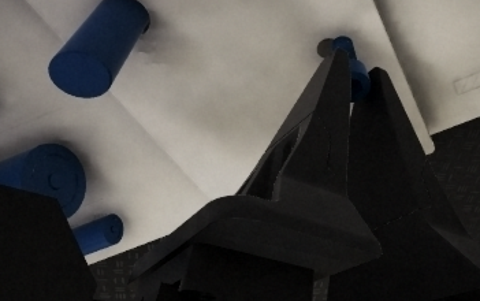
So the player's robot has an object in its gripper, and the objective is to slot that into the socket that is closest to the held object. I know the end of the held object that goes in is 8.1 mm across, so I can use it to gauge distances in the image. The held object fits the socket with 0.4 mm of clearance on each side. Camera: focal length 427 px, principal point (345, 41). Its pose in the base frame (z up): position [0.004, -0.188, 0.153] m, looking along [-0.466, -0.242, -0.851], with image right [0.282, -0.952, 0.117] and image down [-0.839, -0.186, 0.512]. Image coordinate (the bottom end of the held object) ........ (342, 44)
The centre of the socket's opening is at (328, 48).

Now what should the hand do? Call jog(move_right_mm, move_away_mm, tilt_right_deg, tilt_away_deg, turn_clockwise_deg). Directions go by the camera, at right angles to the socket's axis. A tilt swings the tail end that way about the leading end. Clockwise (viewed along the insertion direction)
jog(-5.3, 1.7, 0, 1, 0)
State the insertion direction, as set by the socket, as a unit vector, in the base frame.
[0.00, 0.00, -1.00]
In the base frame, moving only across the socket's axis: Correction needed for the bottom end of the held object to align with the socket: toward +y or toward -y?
+y
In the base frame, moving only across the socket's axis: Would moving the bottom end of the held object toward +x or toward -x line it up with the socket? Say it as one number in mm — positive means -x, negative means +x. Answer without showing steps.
3.8
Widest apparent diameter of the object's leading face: 21 px
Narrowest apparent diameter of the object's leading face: 18 px
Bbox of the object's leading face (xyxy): [331, 35, 352, 53]
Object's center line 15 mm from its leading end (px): (346, 65)
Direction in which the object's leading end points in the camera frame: [-0.12, -0.49, 0.86]
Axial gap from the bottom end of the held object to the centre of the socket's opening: 1.3 mm
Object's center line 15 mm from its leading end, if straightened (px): (346, 66)
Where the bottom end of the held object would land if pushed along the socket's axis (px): (341, 42)
